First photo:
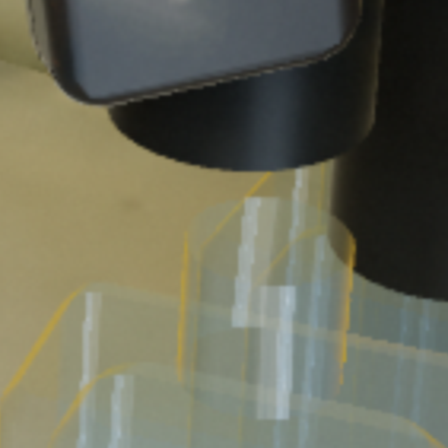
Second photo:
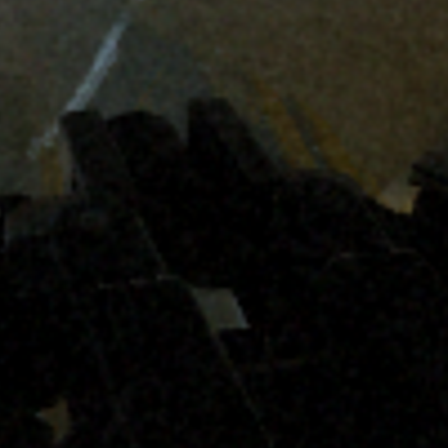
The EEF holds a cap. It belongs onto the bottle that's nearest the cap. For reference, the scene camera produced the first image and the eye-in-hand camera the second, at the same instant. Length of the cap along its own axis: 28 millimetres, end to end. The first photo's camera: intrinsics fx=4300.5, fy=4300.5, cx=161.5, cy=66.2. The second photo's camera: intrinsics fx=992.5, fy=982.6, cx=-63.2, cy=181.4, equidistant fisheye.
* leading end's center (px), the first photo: (240, 107)
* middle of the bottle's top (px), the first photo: (269, 241)
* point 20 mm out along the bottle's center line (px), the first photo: (287, 0)
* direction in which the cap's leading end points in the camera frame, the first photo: [-0.05, 0.89, 0.45]
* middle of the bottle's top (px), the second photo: (128, 135)
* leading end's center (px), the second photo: (132, 155)
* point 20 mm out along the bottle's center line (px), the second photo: (145, 192)
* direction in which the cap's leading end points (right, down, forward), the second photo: [-0.03, -0.56, 0.83]
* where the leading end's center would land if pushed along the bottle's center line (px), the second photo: (123, 122)
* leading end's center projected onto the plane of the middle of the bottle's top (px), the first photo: (230, 252)

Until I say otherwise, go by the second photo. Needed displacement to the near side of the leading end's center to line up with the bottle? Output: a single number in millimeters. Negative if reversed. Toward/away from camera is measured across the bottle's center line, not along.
-3.5

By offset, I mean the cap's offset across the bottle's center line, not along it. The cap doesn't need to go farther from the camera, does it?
Yes, it does.

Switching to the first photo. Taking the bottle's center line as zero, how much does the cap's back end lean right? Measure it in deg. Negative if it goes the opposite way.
0
